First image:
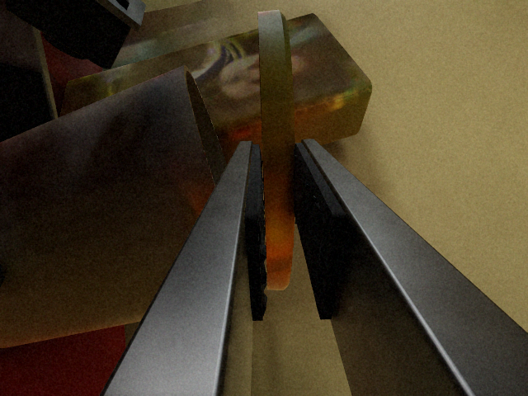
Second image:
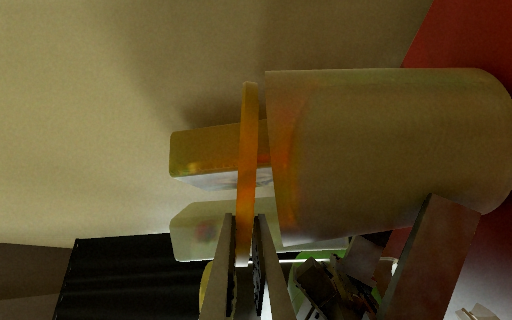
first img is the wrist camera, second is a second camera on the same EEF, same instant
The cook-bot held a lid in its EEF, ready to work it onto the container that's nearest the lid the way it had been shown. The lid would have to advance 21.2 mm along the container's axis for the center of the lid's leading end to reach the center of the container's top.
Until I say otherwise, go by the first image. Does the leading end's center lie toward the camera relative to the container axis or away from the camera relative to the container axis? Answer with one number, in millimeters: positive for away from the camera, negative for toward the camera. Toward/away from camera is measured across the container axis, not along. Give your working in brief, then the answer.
The first image: leading end at (263, 170), container at (231, 193)
The second image: leading end at (250, 175), container at (275, 160)
Let g be the gap along the axis, d the offset away from the first image's camera, and s the offset downward in the first image
s ≈ -6.7 mm
In the first image it looks 20.6 mm out along the axis: 1.0 g + 0.09 d = 20.6
In the second image it looks 9.2 mm across the axis (down is positive): -0.64 d - 0.77 s = 9.2
Solving: g = 21.2 mm, d = -6.3 mm
So: -6.3
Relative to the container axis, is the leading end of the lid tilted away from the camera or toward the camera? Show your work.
If it were straight, the lid would be seen about 94° from end-on
It's seen about 90° from end-on
Its back end leans 94 - 90 = 4° toward the camera, so its leading end points away from the camera
So: Away
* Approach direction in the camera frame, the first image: [-0.95, 0.29, -0.04]
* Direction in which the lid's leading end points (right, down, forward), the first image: [-1.00, 0.04, 0.00]
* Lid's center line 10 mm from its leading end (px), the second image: (237, 174)
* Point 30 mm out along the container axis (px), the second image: (238, 164)
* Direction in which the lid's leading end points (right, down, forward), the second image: [1.00, 0.05, 0.07]
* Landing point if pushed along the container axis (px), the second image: (276, 172)
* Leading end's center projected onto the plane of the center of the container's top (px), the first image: (226, 182)
